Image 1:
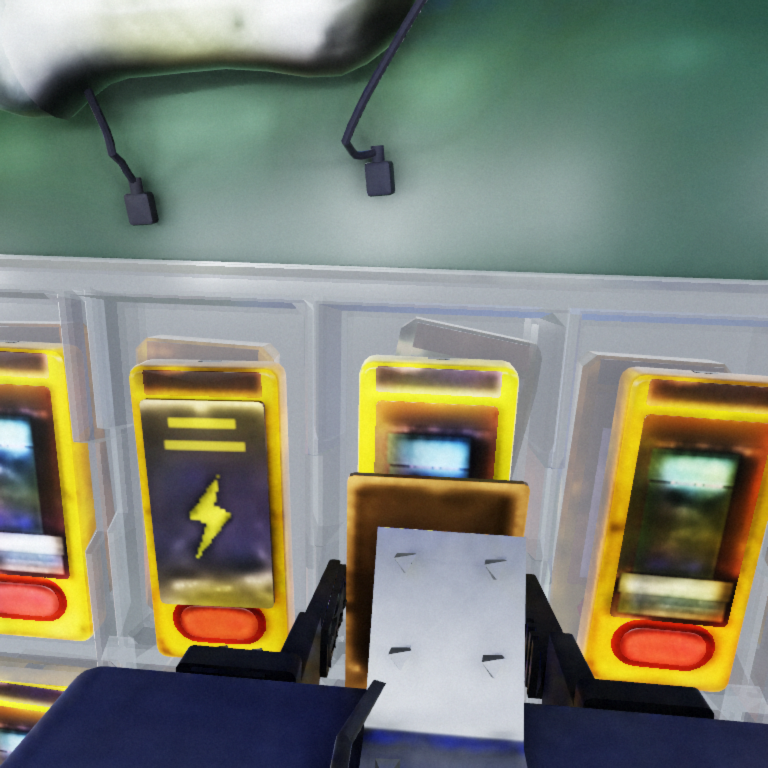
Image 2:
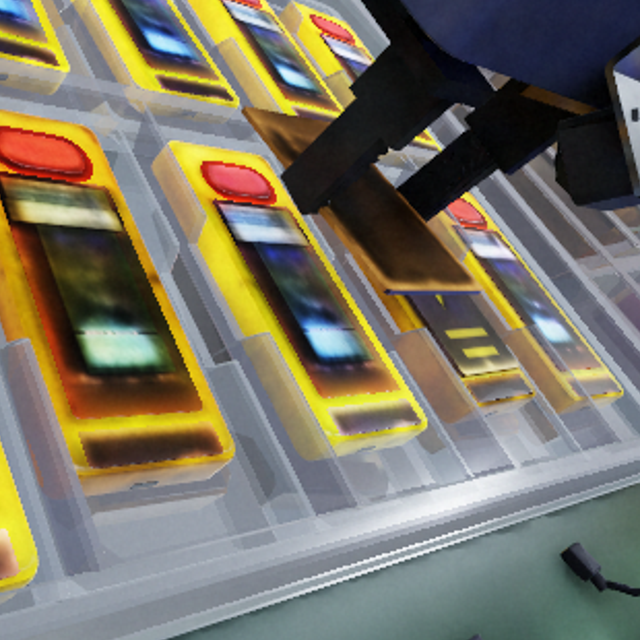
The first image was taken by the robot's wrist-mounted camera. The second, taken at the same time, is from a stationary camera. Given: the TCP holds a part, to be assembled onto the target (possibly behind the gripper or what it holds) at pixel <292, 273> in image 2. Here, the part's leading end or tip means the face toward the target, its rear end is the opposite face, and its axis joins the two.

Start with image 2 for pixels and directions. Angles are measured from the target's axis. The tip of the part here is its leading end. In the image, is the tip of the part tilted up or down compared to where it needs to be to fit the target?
down
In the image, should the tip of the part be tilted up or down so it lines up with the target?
up
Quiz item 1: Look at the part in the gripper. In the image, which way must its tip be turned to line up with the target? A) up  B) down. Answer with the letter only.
A
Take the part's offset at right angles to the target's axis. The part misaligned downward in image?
No
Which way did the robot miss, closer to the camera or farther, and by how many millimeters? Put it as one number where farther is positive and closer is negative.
+2.0 mm
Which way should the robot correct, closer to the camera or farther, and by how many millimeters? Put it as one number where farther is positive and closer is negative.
-2.0 mm
